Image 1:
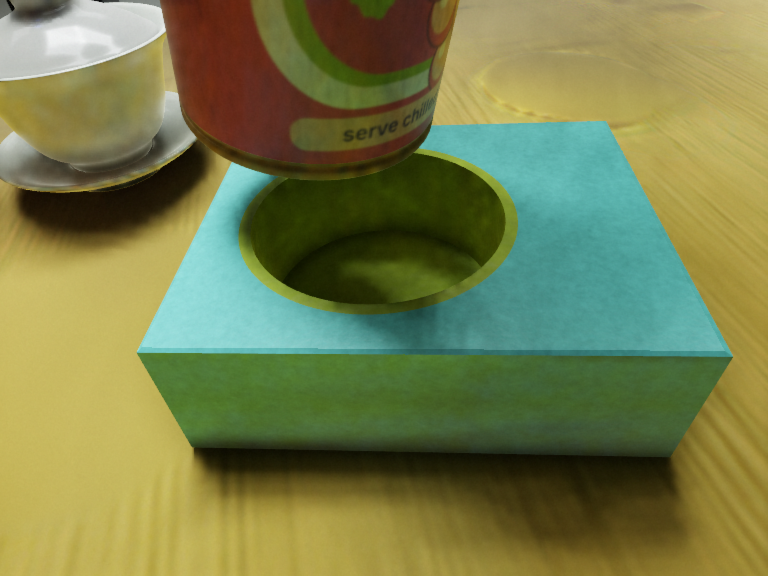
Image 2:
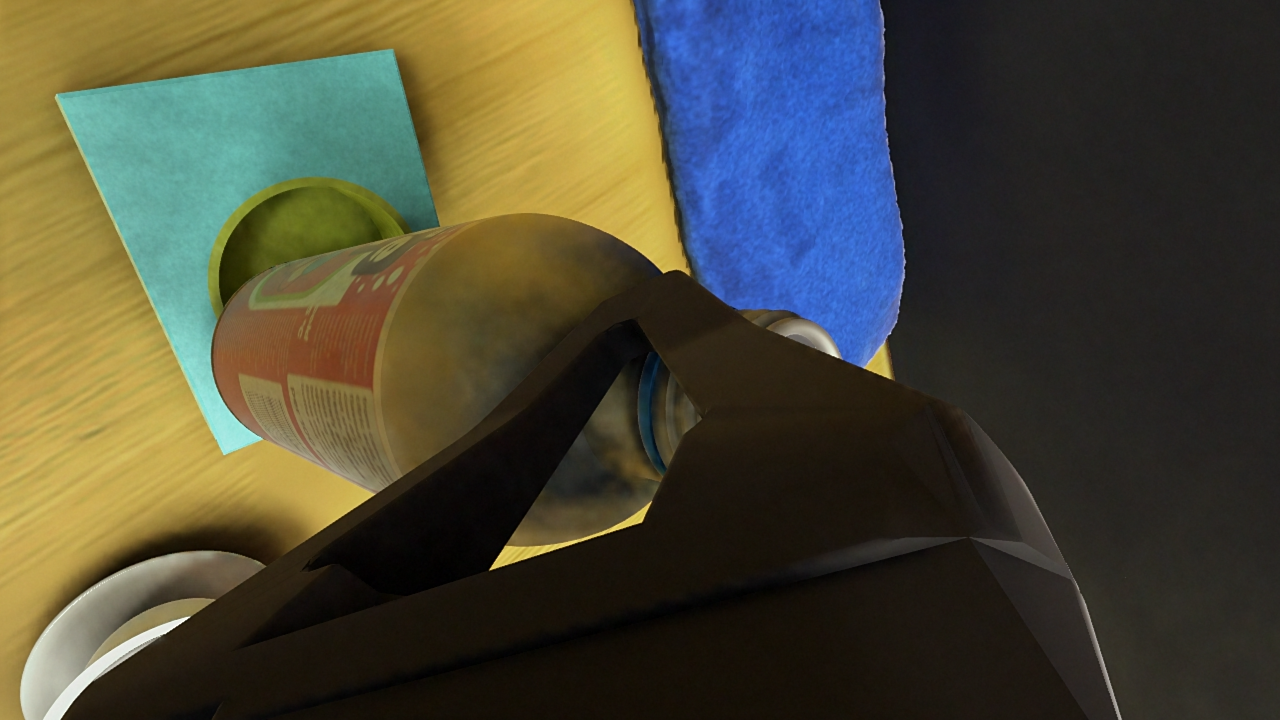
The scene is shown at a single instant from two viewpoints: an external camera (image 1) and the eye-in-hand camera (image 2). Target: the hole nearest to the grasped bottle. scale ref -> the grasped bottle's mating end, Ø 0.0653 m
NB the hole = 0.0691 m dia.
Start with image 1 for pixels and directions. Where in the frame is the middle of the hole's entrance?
(377, 214)

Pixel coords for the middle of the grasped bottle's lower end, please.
(310, 103)

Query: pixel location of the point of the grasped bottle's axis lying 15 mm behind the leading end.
(311, 47)

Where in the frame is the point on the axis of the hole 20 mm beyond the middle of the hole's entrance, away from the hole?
(372, 148)

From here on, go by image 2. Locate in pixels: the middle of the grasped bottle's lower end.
(319, 354)

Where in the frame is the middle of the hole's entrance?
(326, 281)

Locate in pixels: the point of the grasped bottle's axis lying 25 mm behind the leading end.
(345, 357)

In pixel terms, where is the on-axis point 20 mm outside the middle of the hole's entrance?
(343, 291)

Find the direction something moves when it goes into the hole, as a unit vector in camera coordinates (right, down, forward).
[-0.63, -0.25, 0.73]

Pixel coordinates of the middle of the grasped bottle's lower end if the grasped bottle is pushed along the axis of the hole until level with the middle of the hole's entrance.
(299, 338)

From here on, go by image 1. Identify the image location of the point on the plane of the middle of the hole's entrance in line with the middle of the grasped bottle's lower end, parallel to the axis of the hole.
(323, 185)

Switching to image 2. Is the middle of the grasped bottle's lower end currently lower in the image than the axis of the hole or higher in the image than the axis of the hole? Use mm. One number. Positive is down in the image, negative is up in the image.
19.5

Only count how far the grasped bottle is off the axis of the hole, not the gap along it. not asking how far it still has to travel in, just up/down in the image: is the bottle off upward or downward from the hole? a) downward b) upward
a

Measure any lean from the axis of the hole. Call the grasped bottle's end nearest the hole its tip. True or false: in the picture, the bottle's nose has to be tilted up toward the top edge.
True

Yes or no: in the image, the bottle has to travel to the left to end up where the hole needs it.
No

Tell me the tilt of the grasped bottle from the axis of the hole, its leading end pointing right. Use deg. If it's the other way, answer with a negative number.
-4

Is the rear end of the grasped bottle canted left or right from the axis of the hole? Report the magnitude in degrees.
right, 4°

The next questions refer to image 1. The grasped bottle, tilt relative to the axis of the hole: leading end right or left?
left

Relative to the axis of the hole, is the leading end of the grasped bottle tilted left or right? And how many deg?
left, 9°

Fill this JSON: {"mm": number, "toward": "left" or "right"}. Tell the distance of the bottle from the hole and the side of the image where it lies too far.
{"mm": 14.3, "toward": "left"}

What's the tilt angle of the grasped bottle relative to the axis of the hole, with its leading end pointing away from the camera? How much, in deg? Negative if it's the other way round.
8

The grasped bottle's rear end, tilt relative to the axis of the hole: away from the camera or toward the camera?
toward
